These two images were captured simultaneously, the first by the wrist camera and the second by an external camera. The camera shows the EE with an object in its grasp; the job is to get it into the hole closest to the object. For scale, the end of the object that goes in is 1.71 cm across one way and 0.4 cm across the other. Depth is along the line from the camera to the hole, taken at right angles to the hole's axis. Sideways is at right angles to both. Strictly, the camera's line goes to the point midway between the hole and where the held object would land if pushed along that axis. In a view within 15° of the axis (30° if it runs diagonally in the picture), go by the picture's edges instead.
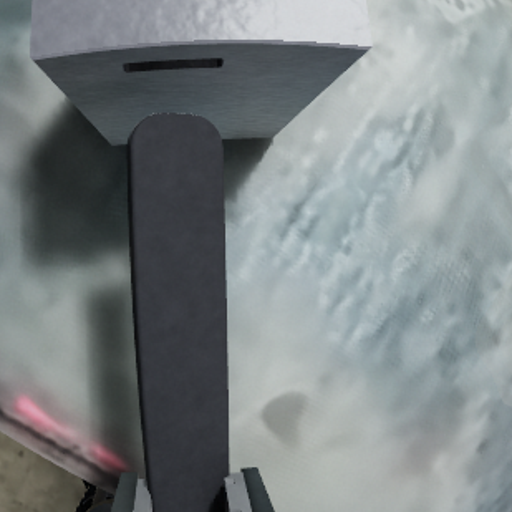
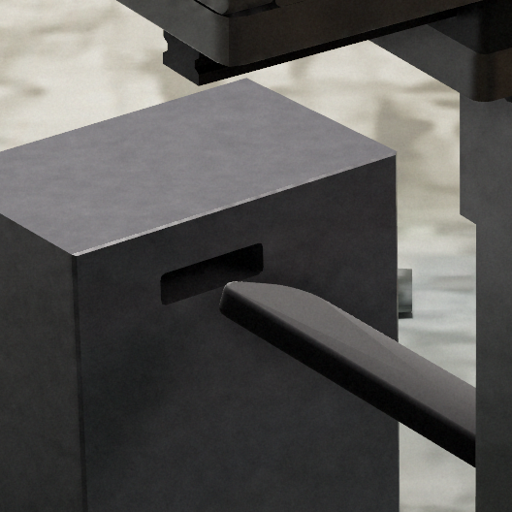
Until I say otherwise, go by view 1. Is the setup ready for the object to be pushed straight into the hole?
No. Twist the object 20° anticlockwise, as seen from its tail end. Then slide it straight in.

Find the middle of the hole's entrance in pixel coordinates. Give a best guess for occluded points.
(173, 64)

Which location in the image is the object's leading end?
(175, 114)

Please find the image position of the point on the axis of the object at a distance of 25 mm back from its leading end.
(178, 254)

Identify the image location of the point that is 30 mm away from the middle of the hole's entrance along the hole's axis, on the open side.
(180, 227)

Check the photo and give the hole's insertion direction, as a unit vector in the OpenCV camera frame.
[-0.05, -0.98, -0.17]

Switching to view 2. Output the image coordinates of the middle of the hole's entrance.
(212, 273)

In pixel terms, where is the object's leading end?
(252, 294)

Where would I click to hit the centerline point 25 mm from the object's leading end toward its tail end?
(356, 356)

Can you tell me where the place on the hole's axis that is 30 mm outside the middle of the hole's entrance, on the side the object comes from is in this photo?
(339, 344)

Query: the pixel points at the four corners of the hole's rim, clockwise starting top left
(160, 274), (262, 241), (263, 273), (161, 306)

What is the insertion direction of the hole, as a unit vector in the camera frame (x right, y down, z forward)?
[-0.54, -0.34, 0.77]

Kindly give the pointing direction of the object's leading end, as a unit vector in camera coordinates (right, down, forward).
[-0.52, -0.35, 0.78]

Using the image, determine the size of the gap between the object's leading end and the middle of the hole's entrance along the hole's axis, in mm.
9.7 mm

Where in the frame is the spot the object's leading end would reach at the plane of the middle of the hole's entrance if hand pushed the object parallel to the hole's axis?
(212, 272)

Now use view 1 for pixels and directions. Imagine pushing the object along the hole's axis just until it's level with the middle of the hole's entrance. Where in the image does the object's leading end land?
(173, 64)
